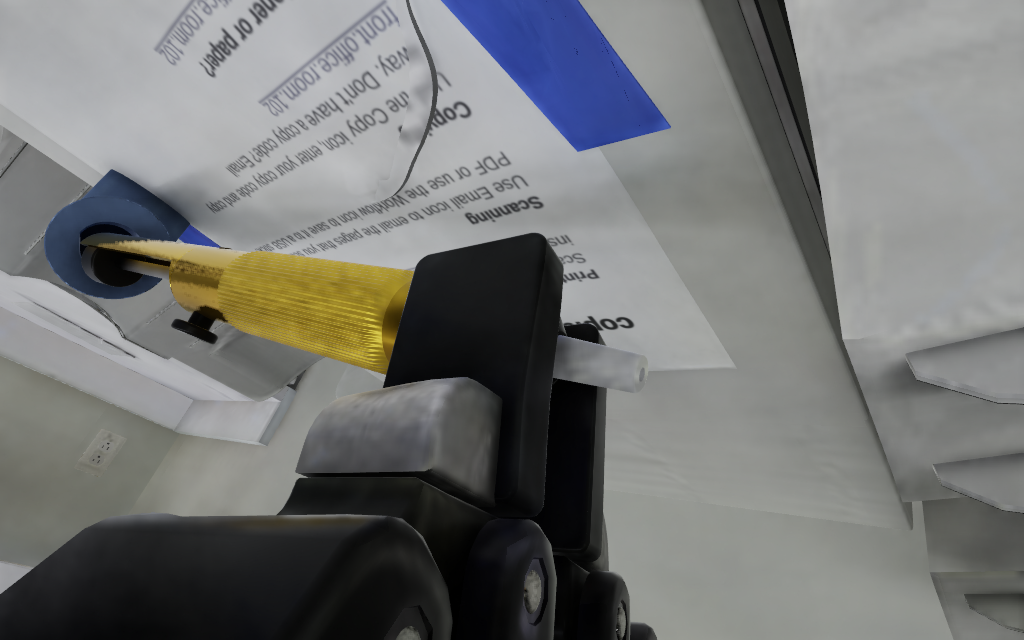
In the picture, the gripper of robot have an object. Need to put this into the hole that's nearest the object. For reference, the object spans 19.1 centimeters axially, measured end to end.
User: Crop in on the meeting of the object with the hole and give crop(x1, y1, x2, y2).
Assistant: crop(10, 130, 230, 350)
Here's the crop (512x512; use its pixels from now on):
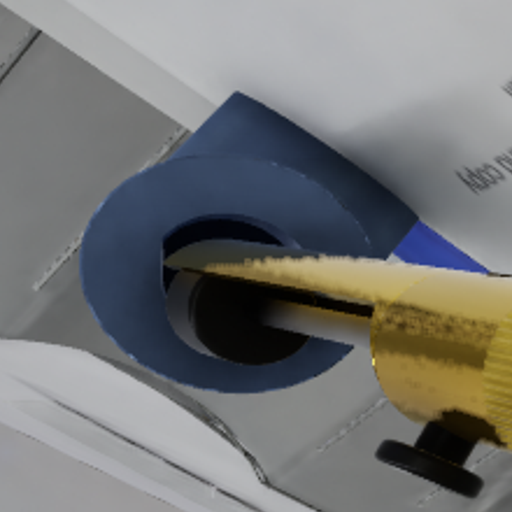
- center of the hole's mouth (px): x=238, y=275
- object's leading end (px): x=231, y=297
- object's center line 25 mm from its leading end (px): x=302, y=312
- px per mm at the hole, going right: 8.3
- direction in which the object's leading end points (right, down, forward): [-0.82, -0.15, 0.56]
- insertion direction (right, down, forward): [-0.63, -0.11, 0.77]
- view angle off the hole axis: 2 deg
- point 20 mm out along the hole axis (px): x=243, y=276
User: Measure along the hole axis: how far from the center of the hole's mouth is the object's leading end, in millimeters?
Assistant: Can't tell exactly when looking along the axis: roughly 0 to 19 mm. A side view would help.
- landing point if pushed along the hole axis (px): x=229, y=296
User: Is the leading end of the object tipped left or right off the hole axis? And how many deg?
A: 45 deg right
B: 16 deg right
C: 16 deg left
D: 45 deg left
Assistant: C
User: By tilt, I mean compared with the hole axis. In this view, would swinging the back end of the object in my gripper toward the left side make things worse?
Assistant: No
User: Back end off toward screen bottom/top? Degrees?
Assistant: Toward screen bottom, 4°
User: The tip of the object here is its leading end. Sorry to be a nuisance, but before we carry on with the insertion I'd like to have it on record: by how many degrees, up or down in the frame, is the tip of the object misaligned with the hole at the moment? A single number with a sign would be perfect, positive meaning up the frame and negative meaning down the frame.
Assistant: +4°
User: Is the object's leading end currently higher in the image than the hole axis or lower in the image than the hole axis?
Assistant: lower
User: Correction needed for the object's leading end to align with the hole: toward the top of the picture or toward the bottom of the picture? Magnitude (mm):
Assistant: up, 3.1 mm
